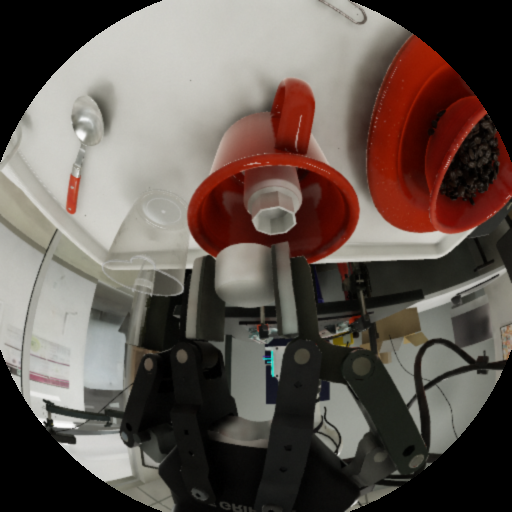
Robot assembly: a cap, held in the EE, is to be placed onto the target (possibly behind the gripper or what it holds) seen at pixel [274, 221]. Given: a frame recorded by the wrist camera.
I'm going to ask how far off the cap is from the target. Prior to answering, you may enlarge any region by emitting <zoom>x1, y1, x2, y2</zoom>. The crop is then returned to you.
<zoom>160, 190, 310, 340</zoom>
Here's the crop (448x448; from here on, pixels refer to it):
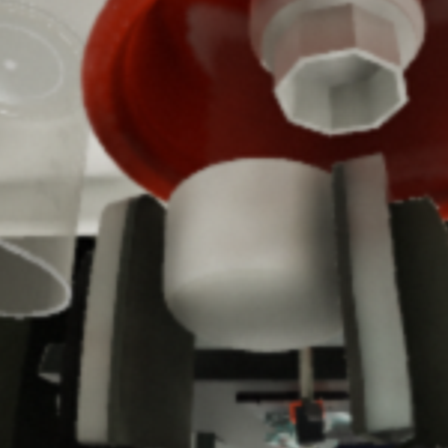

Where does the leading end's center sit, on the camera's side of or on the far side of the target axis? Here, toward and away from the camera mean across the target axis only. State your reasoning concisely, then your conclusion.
Leading end at [265, 224], target at [341, 95]
Gap along the axis ≈ 29.3 mm
Pushed straight on, it lands at [268, 84]
Its miss has a component of 12.3 px towards the camera
Scale that way ≈ 3.37 px/mm
Offset = 12.3 / 3.37 = 3.6 mm
Final answer: camera's side

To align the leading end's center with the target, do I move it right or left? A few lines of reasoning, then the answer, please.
Leading end at [265, 224], target at [341, 95]
Gap along the axis ≈ 29.3 mm
Pushed straight on, it lands at [268, 84]
Its miss has a component of 71.8 px left
Scale that way ≈ 5.25 px/mm
Offset = 71.8 / 5.25 = 13.7 mm
Final answer: right

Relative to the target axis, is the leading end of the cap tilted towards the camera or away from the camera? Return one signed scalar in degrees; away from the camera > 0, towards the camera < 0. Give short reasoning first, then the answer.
If it were straight, the cap would be seen about 64° from end-on
It's seen about 55° from end-on
Its back end leans 64 - 55 = 9° towards the camera, so its leading end points away from the camera
Final answer: 9
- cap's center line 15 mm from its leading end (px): [262, 309]
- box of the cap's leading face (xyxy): [166, 158, 365, 274]
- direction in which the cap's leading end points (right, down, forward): [0.01, -0.79, 0.61]
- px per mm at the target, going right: 5.2
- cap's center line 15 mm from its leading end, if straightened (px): [264, 314]
